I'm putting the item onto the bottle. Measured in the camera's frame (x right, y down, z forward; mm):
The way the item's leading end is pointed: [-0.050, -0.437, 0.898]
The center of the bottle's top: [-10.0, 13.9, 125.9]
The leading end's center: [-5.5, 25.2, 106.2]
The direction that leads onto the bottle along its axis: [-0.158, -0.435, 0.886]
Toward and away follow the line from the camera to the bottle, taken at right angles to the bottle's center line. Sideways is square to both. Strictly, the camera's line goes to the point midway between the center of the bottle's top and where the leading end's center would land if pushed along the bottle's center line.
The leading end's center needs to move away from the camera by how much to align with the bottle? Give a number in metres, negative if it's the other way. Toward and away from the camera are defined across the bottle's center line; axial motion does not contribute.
-0.0016
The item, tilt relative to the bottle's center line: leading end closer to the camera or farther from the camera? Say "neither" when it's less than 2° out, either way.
neither
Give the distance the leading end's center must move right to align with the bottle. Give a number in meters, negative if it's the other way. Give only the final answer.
-0.0007
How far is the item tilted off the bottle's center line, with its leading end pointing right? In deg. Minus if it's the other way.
6
